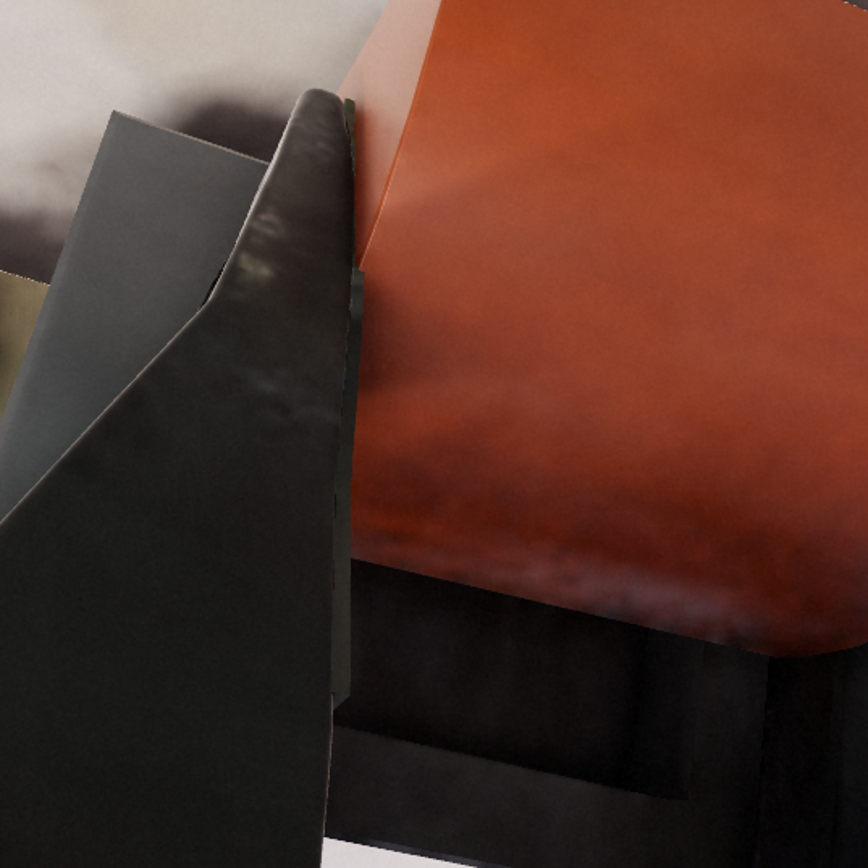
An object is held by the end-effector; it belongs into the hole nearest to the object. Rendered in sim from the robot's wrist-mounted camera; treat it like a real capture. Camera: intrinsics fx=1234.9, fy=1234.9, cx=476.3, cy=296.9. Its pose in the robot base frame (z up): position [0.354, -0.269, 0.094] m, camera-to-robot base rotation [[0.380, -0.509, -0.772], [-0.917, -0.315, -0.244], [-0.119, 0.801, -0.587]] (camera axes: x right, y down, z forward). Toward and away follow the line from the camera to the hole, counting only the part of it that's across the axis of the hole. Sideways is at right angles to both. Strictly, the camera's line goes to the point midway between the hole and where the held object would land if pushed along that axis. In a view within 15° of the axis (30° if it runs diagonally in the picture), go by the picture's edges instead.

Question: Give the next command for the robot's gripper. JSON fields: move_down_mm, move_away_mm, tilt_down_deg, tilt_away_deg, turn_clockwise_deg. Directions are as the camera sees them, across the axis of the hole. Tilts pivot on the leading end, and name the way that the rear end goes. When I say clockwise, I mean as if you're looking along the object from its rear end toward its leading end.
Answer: {"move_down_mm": 6.2, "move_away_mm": -11.0, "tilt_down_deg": -2, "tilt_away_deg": 0, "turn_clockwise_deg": 2}
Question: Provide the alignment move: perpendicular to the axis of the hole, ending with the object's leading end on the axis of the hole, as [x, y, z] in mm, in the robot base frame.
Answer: [-2.6, 3.5, 11.9]
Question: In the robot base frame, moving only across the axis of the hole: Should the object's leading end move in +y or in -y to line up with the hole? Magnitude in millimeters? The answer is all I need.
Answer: 3.5 mm +y
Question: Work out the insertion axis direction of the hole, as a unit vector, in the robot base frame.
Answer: [-0.98, 0.00, -0.21]
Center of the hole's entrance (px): (458, 517)
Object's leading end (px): (554, 385)
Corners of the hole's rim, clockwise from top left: (234, 238), (730, 397), (687, 804), (105, 673)
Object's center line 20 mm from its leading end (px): (657, 325)
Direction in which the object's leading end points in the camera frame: [-0.36, 0.30, 0.89]
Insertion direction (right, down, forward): [-0.35, 0.33, 0.88]
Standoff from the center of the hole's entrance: 10.0 mm
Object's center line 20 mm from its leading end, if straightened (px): (654, 319)
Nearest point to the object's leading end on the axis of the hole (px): (495, 498)
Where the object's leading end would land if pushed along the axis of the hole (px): (514, 411)
